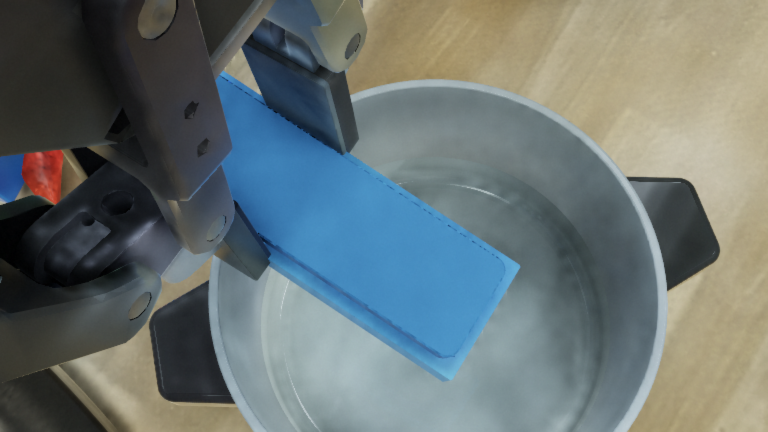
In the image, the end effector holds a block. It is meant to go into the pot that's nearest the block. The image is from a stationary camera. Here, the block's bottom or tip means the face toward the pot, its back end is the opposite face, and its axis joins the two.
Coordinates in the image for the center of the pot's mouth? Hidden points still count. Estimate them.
(433, 279)
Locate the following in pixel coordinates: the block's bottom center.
(312, 217)
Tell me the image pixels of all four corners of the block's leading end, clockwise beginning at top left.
(189, 62), (510, 272), (443, 382), (110, 160)
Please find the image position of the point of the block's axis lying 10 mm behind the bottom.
(313, 207)
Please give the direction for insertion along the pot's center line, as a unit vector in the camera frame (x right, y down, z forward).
[0.05, 0.35, 0.94]
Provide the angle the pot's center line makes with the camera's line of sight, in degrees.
16
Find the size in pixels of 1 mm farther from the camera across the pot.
3.6
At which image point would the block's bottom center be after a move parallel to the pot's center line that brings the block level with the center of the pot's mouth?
(327, 253)
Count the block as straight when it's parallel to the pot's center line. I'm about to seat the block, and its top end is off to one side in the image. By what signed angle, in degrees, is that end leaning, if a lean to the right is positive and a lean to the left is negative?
8°
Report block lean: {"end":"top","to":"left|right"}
{"end":"top","to":"right"}
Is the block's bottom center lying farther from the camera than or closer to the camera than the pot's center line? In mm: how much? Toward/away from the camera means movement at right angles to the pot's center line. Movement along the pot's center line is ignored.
14 mm farther
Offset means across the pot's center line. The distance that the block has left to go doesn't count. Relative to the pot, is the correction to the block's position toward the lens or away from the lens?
Toward the lens
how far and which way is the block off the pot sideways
27 mm left
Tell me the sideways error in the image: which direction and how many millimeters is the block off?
Left, 27 mm
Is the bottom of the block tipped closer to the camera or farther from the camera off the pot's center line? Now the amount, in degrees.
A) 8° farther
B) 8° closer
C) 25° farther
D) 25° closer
A
